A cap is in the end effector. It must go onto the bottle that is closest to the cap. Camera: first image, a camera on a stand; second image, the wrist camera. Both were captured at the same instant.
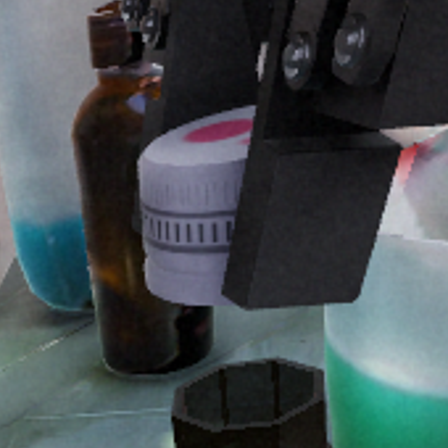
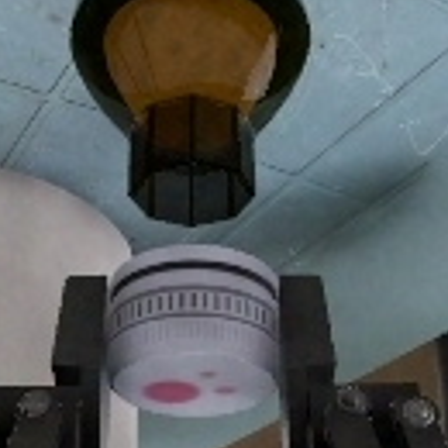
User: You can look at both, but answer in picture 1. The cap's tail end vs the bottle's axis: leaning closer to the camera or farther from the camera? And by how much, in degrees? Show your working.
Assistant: Leading end at (250, 264)
10 mm back along its center line: (248, 194)
If it were straight, that would be at (245, 195)
The difference has a component of 0.6 px farther from the camera
At about 2.36 px/mm, that's 0.6 / 2.36 = 0.3 mm
Its tail end leans asin(0.3 / 10) = 2° that way, so its leading end points closer to the camera
So: Farther, 2°
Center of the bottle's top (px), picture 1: (247, 392)
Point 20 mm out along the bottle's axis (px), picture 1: (238, 270)
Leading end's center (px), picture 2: (193, 288)
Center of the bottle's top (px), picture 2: (191, 194)
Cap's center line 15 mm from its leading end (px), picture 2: (193, 368)
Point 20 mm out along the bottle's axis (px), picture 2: (193, 290)
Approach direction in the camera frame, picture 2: [0.00, -0.92, 0.39]
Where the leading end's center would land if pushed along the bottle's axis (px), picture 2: (192, 189)
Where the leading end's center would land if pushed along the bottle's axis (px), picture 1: (258, 389)

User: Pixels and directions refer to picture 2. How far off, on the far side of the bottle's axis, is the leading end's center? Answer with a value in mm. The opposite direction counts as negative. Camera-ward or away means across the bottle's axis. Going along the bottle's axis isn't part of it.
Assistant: -1.7

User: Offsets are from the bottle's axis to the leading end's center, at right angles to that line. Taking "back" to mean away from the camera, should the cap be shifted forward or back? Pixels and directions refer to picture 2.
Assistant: back

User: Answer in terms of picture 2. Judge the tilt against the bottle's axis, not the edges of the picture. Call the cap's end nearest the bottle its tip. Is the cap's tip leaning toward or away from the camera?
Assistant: It's leaning away from the camera.
